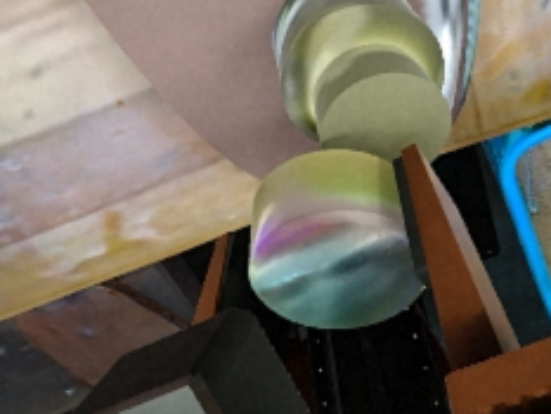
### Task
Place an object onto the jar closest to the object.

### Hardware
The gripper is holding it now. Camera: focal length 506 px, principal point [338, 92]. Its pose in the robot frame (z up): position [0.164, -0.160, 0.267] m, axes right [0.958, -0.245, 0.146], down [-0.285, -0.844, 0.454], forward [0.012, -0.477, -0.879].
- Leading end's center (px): [335, 212]
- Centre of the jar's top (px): [386, 131]
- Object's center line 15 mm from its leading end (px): [340, 255]
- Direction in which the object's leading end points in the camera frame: [-0.08, -0.56, 0.82]
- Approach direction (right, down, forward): [-0.15, -0.45, 0.88]
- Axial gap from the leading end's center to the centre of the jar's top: 0.81 cm
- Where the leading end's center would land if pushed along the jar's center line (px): [332, 194]

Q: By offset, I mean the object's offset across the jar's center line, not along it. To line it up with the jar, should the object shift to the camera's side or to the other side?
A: the camera's side

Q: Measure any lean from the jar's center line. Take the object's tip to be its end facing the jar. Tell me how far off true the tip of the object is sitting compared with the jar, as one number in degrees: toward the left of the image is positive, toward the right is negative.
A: -6°

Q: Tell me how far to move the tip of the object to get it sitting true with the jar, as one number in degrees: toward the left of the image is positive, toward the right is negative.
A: 6°

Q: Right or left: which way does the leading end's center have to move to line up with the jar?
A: Right

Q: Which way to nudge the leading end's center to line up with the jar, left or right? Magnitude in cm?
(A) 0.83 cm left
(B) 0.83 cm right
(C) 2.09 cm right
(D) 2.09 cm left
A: C

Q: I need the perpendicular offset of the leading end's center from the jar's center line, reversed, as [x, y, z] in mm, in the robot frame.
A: [20.6, 16.3, 0.0]

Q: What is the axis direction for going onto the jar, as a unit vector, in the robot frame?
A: [0.00, 0.00, -1.00]

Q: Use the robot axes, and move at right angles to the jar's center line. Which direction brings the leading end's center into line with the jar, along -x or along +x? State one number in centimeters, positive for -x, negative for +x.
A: -2.06

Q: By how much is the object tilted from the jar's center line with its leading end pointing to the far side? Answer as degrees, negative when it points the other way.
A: -6
